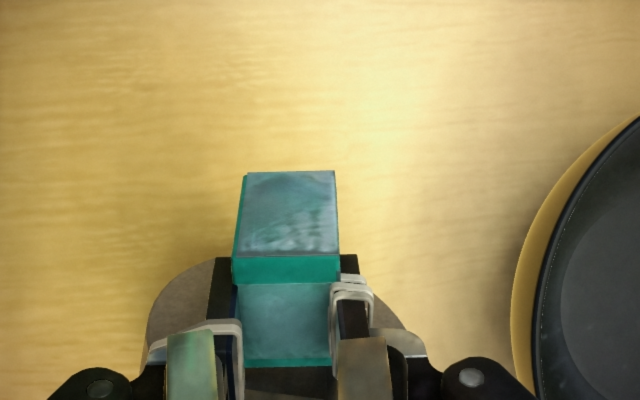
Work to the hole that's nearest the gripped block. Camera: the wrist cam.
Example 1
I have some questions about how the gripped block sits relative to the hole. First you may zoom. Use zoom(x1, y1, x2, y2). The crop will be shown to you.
zoom(70, 80, 390, 400)
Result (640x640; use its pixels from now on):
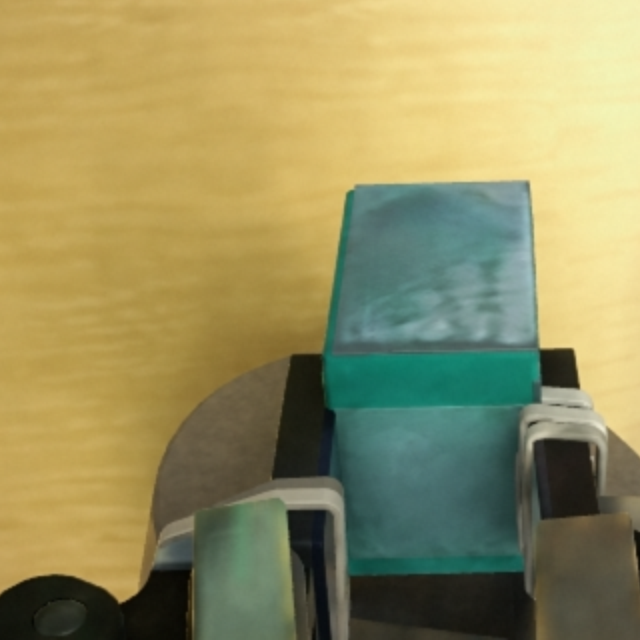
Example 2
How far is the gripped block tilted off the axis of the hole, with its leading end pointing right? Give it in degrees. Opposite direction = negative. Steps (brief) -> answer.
Leading end at [447, 477]
30 mm back along its center line: [437, 306]
If it were straight, that would be at [496, 311]
The difference has a component of 58.5 px left
At about 7.55 px/mm, that's 58.5 / 7.55 = 7.7 mm
Its back end leans asin(7.7 / 30) = 15° that way, so its leading end points right
Answer: +15
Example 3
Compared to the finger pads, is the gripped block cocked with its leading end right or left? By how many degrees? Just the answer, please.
right, 1°
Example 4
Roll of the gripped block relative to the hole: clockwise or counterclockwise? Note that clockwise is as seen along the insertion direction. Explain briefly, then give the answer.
Across its leading end, its midline runs from [355, 479] to [539, 475]
Matched to the hole, that would run from [355, 482] to [539, 472]
So it's rolled about 2° clockwise
Answer: clockwise
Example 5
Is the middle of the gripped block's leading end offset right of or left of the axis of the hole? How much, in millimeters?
right, 0.1 mm
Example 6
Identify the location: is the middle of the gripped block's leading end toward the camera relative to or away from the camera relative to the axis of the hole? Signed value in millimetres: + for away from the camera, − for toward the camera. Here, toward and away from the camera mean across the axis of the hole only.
+0.1
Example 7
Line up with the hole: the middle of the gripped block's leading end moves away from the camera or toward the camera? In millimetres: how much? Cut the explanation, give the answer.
toward, 0.1 mm
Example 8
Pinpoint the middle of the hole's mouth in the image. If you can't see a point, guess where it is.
[434, 516]
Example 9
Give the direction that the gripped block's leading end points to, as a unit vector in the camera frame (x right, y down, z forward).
[0.03, 0.84, 0.54]
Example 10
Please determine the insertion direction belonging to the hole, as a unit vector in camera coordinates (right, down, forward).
[-0.24, 0.82, 0.53]
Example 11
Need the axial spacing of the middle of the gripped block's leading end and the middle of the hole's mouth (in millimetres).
7.7 mm
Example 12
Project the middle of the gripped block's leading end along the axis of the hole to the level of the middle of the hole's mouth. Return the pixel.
[435, 516]
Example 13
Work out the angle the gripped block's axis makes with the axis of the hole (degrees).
15°
